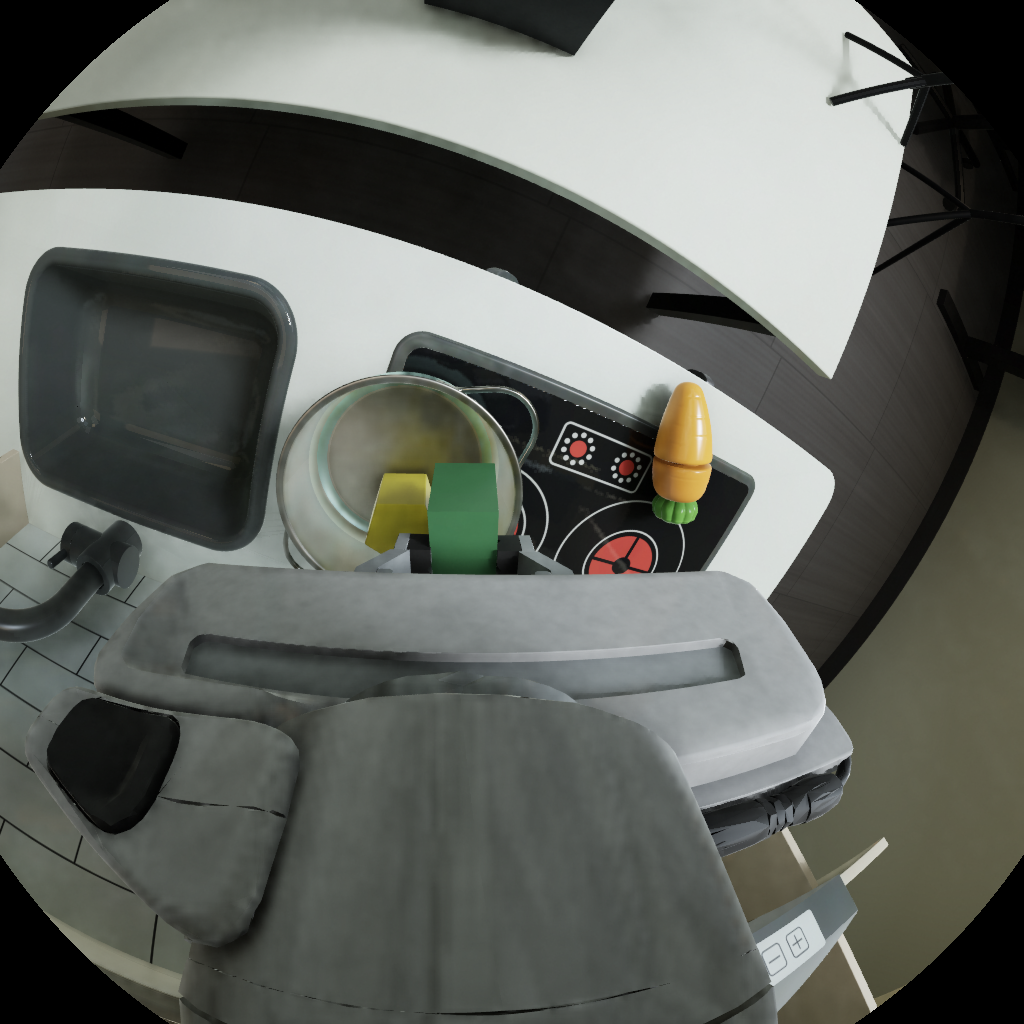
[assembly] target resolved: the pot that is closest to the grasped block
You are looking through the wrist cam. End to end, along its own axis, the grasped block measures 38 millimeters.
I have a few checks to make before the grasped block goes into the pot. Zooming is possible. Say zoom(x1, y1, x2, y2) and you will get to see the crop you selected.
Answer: zoom(140, 260, 670, 790)
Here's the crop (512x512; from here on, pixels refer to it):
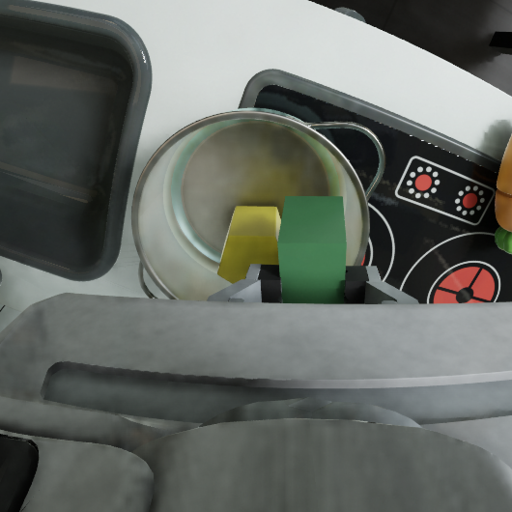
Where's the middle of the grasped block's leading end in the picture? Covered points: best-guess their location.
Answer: (314, 230)
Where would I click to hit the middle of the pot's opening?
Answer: (248, 234)
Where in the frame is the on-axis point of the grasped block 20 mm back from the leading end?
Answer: (313, 255)
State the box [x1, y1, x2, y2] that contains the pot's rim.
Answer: [137, 117, 363, 326]
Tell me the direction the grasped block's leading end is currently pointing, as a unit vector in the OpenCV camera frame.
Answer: [-0.07, -0.57, 0.82]
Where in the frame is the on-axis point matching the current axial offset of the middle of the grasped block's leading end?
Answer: (247, 239)
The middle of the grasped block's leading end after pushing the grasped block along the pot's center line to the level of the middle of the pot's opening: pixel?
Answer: (313, 226)
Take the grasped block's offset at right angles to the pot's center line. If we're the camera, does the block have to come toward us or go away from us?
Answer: away from us
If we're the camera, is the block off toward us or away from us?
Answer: toward us
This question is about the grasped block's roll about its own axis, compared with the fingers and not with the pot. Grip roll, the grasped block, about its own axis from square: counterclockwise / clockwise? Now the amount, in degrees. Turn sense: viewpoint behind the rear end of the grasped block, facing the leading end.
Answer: 1° counterclockwise
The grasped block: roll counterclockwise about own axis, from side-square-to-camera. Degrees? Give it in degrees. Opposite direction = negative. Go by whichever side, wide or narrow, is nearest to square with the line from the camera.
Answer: 2
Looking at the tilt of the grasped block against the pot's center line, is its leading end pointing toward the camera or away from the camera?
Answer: toward
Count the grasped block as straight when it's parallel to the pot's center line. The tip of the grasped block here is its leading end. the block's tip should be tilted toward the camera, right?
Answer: no
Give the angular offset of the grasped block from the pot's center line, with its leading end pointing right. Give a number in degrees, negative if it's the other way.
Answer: 5
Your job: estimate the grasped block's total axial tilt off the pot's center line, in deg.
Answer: 8
